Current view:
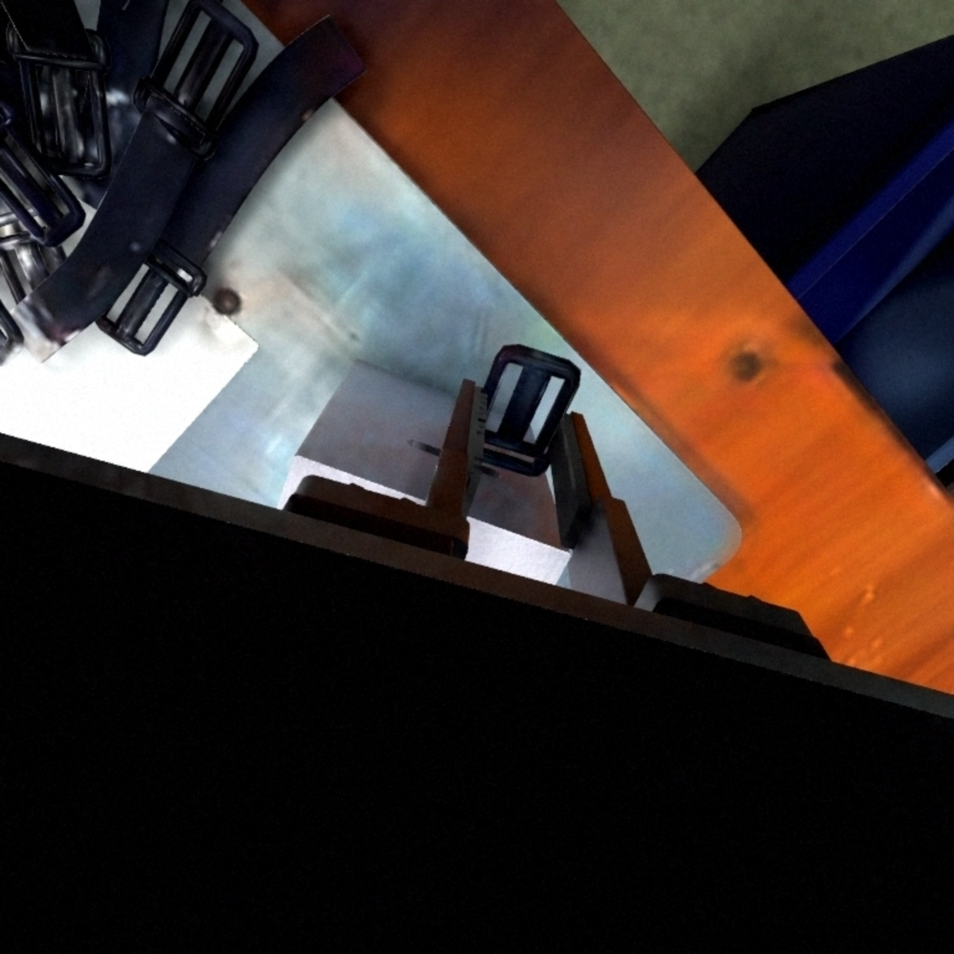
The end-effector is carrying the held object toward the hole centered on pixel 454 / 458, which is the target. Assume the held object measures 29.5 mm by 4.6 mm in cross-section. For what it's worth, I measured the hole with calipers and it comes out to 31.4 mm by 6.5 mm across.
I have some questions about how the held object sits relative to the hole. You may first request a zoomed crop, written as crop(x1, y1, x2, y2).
crop(350, 270, 650, 570)
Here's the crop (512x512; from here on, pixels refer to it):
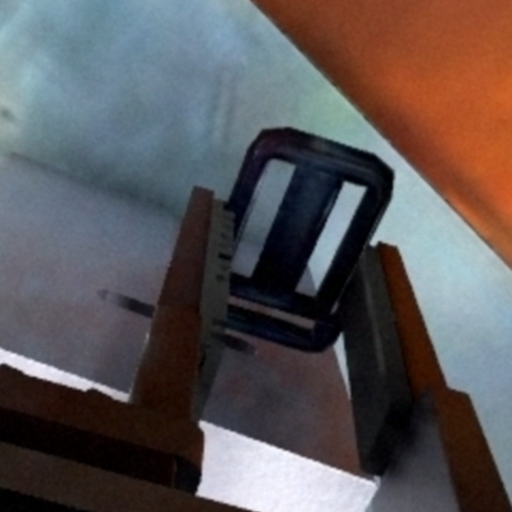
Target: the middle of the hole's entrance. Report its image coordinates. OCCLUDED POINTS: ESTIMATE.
(178, 322)
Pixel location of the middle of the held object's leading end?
(250, 333)
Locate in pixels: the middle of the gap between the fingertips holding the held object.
(285, 250)
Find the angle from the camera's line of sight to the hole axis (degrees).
70
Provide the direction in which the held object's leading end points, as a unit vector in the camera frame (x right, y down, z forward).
[-0.26, 0.65, 0.71]
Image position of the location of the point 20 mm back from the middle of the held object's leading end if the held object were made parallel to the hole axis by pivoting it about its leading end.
(296, 235)
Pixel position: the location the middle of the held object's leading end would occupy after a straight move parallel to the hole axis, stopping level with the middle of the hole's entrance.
(243, 350)
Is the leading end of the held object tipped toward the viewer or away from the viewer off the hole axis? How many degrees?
25° away
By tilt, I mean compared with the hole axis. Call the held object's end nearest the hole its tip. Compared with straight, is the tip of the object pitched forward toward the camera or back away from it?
The tip is pitched back away from the camera.
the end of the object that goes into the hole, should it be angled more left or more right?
left
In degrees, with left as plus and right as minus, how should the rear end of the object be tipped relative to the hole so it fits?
-2°
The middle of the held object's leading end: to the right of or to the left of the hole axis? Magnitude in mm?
13 mm right
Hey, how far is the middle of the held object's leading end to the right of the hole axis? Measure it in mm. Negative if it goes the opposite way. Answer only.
13
